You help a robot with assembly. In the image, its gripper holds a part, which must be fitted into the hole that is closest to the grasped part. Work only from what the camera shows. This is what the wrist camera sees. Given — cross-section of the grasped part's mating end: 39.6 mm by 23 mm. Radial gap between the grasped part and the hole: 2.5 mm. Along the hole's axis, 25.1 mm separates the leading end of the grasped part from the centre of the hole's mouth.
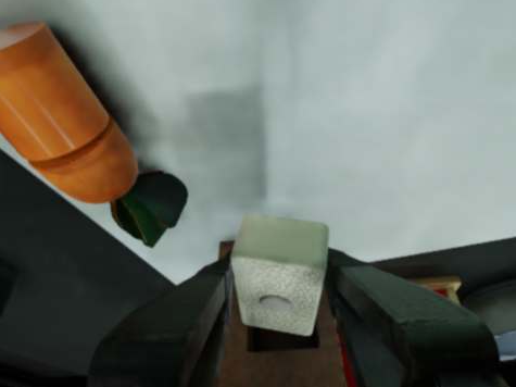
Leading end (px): (279, 310)
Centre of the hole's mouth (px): (282, 325)
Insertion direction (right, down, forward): [0.08, 0.66, 0.75]
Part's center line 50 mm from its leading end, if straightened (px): (272, 271)
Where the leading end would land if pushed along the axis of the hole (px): (282, 325)
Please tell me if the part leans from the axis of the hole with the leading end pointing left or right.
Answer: Left
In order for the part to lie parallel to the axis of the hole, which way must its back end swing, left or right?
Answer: Left
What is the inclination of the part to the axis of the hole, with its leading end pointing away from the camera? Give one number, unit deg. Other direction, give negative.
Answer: -2
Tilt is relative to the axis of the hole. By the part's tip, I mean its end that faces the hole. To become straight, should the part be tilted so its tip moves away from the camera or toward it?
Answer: It should be tilted so its tip moves away from the camera.
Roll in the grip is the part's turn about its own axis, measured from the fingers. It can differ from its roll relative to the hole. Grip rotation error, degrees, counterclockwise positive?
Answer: -13°
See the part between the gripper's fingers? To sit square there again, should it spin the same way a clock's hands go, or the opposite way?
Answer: It should spin the opposite way to a clock's hands, by 13°.
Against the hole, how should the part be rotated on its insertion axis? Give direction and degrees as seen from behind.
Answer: Anticlockwise 13°
